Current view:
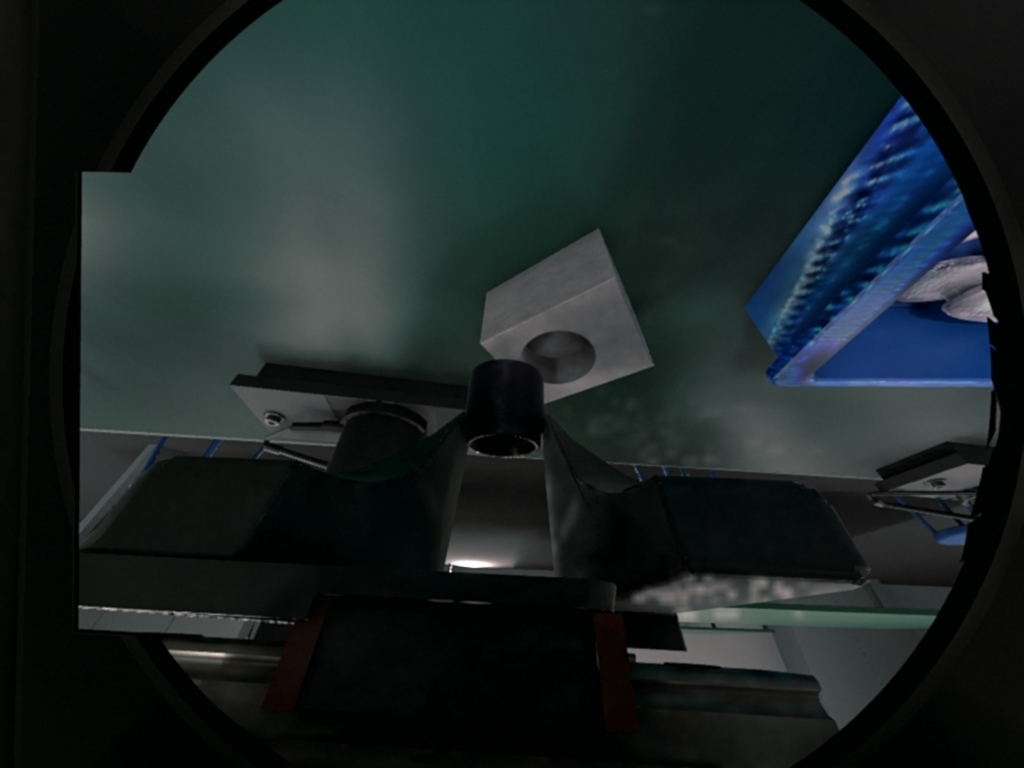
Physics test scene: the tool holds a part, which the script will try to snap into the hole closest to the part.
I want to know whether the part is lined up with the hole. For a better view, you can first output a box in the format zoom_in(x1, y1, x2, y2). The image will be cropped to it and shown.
zoom_in(390, 250, 710, 570)
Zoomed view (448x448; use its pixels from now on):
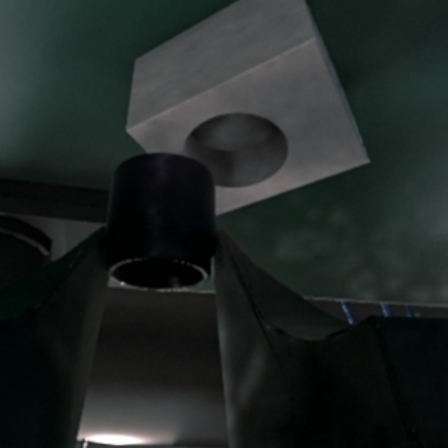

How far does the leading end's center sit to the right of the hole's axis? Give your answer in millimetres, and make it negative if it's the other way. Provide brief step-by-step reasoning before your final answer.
Leading end at (164, 180), hole at (235, 153)
Gap along the axis ≈ 12.5 mm
Pushed straight in, it lands at (165, 155)
Its miss has a component of 69.9 px to the left
Scale that way ≈ 2.63 px/mm
Offset = 69.9 / 2.63 = 26.6 mm
Final answer: -26.6

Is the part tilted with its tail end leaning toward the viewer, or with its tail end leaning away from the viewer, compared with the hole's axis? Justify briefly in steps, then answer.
If it were straight, the part would be seen about 49° from end-on
It's seen about 59° from end-on
Its tail end leans 59 - 49 = 10° away from the viewer, so its leading end points toward the viewer
Final answer: Away
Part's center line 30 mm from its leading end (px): (160, 258)
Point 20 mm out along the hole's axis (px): (239, 194)
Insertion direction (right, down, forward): [0.02, -0.77, 0.64]
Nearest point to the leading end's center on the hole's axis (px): (237, 178)
